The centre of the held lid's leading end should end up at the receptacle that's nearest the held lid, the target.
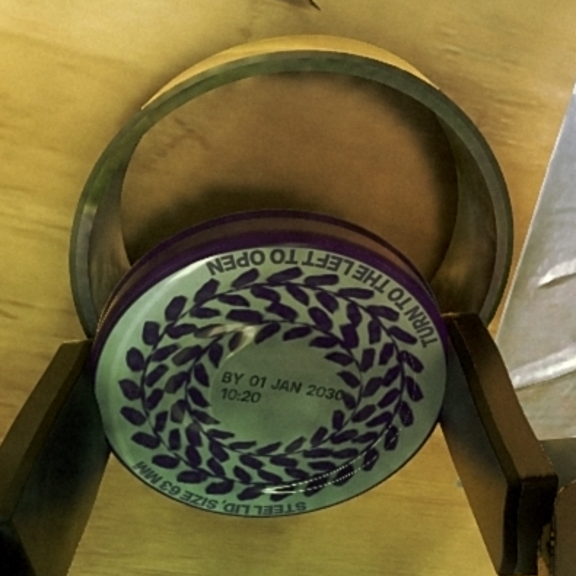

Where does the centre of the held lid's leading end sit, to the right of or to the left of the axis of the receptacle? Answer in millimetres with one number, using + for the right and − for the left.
-5.6
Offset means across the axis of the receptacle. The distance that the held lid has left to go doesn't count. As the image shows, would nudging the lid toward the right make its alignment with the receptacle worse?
No
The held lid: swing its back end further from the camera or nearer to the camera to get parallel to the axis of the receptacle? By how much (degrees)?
0.2° nearer
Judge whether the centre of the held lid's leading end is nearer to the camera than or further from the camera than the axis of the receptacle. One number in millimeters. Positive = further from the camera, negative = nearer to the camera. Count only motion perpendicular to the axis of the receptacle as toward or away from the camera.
16.7
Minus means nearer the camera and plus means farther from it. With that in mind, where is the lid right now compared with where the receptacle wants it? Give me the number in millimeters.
+16.7 mm
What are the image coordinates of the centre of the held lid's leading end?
[273, 361]
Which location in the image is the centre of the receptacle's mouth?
[296, 275]
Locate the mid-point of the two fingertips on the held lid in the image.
[272, 345]
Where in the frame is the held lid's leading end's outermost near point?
[259, 207]
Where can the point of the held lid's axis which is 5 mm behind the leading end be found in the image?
[274, 380]
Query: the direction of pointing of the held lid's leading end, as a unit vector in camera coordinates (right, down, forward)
[-0.08, -0.40, 0.91]
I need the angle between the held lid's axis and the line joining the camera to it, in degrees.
41.5
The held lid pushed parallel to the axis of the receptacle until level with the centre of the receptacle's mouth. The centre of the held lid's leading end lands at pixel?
[272, 349]
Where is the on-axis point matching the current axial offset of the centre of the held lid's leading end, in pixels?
[297, 286]
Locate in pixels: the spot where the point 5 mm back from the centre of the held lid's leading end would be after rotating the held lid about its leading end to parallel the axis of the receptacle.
[274, 380]
